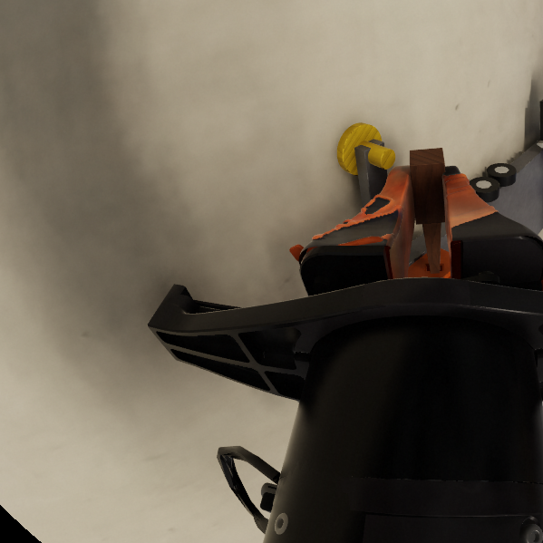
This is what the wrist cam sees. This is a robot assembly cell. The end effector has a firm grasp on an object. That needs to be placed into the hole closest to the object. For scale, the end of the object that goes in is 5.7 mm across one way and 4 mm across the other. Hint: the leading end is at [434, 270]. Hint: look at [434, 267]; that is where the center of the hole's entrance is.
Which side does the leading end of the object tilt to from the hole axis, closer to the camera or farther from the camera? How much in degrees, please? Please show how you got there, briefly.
If it were straight, the object would be seen about 47° from end-on
It's seen about 40° from end-on
Its tail end leans 47 - 40 = 7° closer to the camera, so its leading end points farther from the camera
So: 7° farther
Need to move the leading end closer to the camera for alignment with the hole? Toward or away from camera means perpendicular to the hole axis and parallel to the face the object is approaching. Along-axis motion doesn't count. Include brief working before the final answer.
Leading end at [434, 270], hole at [434, 267]
Gap along the axis ≈ 1.2 mm
Pushed straight in, it lands at [434, 272]
Its miss has a component of 5.2 px closer to the camera
Scale that way ≈ 1.26 px/mm
Offset = 5.2 / 1.26 = 4.1 mm
So: no
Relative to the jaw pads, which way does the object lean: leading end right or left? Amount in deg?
0°
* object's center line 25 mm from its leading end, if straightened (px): [432, 234]
